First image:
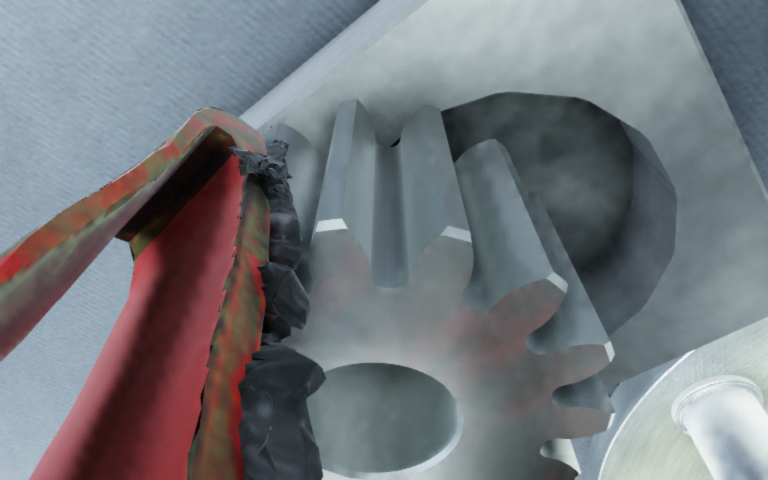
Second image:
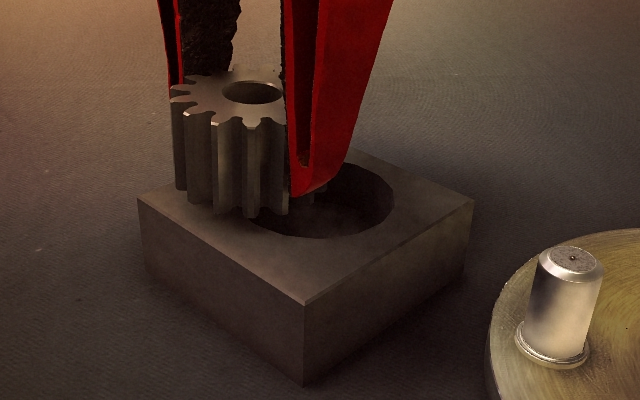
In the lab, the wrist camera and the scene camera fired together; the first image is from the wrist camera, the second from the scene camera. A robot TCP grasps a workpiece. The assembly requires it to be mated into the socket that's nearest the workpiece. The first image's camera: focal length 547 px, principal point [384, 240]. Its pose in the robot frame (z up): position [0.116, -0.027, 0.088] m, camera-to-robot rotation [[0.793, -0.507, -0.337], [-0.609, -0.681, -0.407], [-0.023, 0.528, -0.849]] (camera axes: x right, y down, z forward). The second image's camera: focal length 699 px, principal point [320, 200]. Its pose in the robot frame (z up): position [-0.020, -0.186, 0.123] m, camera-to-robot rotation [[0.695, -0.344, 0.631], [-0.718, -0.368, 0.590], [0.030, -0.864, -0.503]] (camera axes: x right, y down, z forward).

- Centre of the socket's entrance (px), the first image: [505, 254]
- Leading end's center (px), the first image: [376, 258]
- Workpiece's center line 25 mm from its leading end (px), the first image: [373, 420]
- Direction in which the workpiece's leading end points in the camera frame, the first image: [0.00, -0.55, 0.84]
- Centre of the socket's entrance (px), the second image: [314, 194]
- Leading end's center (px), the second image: [252, 178]
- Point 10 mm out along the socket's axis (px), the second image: [315, 162]
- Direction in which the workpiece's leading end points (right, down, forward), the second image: [-0.06, 0.85, 0.52]
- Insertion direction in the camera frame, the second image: [-0.03, 0.86, 0.50]
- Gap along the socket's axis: 4.7 mm
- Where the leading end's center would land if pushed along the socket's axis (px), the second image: [252, 193]
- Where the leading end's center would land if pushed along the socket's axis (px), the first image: [378, 239]

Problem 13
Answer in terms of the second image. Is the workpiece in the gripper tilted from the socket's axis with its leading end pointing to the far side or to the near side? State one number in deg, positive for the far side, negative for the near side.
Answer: 1

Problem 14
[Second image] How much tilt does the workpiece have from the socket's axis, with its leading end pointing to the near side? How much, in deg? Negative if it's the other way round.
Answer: -1

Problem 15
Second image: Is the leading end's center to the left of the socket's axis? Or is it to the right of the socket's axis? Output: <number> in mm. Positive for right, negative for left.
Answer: -17.5

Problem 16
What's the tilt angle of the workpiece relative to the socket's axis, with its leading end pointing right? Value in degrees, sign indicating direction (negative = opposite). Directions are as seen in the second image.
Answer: -1

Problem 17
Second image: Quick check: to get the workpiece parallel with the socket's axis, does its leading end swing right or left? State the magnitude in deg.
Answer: Right, 1°
